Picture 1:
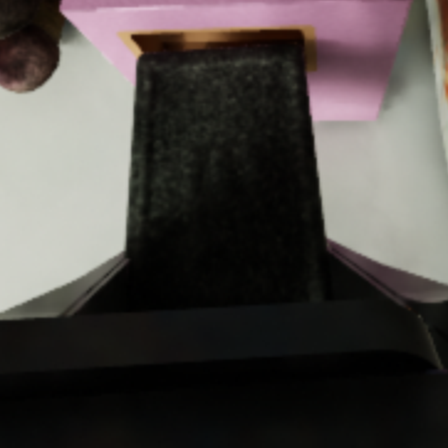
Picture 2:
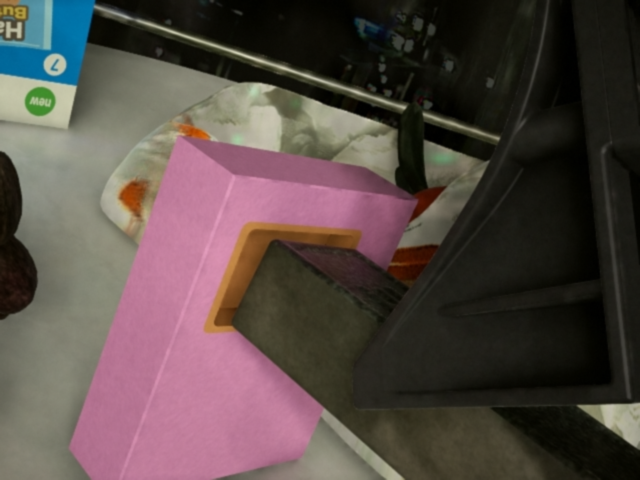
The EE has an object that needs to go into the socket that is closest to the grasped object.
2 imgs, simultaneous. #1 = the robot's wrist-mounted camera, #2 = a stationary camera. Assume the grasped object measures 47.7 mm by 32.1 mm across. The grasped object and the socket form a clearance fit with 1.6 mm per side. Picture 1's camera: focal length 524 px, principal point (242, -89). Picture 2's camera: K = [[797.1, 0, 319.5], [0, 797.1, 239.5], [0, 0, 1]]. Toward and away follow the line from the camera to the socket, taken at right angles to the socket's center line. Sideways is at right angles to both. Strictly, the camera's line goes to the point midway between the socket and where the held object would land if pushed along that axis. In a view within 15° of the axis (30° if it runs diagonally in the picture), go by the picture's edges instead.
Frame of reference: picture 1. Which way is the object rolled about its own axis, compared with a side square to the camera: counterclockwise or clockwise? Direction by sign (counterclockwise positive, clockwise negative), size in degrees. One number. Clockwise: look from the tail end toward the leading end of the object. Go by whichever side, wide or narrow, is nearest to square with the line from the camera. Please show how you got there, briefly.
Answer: Across its leading end, its midline runs from (147, 68) to (299, 58)
Square to the camera, that would run from (146, 66) to (299, 59)
So it's rolled about 4° counterclockwise
Answer: 4

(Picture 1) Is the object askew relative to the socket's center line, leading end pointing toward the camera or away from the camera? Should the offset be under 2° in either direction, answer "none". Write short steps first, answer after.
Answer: If it were straight, the object would be seen about 71° from end-on
It's seen about 72° from end-on
Its tail end leans 72 - 71 = 1° away from the camera, so its leading end points toward the camera
Answer: none

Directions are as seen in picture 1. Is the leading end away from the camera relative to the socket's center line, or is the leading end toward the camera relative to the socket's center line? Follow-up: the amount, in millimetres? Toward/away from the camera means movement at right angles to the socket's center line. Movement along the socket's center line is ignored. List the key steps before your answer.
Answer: Picture 1: leading end at (223, 63), socket at (223, 53)
Picture 2: leading end at (294, 283), socket at (287, 278)
Let g be the gap along the axis, d the offset away from picture 1's camera, and s the offset to the right in picture 1
s ≈ 0.1 mm
In picture 1 it looks 3.0 mm out along the axis: 0.94 g + 0.34 d = 3.0
In picture 2 it looks -0.3 mm across the axis (down is positive): 0.96 d - 0.26 s = -0.3
Solving: g = 3.3 mm, d = -0.3 mm
Answer: Toward, 0.3 mm

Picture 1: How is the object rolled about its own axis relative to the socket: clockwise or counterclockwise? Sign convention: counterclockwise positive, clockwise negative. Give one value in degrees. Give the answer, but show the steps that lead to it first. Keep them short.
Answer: Across its leading end, its midline runs from (147, 68) to (299, 58)
Matched to the socket, that would run from (148, 70) to (299, 55)
So it's rolled about 5° clockwise
Answer: -5

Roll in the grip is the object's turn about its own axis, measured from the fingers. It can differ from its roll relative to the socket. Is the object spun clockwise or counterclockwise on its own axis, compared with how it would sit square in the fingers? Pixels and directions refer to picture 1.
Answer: Counterclockwise

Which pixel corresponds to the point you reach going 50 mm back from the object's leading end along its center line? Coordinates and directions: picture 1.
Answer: (229, 255)

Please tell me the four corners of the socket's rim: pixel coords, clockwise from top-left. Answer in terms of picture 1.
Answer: (127, 33), (302, 28), (307, 70), (159, 73)

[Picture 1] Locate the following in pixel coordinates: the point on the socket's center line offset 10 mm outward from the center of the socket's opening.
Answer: (221, 85)

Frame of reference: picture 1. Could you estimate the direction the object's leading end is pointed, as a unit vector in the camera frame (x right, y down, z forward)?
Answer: [-0.05, -0.82, 0.56]

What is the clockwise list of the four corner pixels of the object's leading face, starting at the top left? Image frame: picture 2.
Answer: (269, 236), (354, 247), (314, 322), (226, 323)

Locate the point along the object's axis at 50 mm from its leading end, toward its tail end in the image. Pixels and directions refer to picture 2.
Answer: (405, 370)

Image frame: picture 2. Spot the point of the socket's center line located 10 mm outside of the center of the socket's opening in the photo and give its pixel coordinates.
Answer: (306, 294)

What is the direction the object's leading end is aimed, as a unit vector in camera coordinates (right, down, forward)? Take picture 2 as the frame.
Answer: [-0.68, -0.49, 0.54]

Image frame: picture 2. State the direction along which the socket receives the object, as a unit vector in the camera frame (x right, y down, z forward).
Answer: [-0.65, -0.47, 0.60]

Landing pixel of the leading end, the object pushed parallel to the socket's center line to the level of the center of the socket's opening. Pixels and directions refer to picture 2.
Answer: (288, 278)

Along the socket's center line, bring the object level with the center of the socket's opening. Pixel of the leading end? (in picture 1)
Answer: (223, 52)
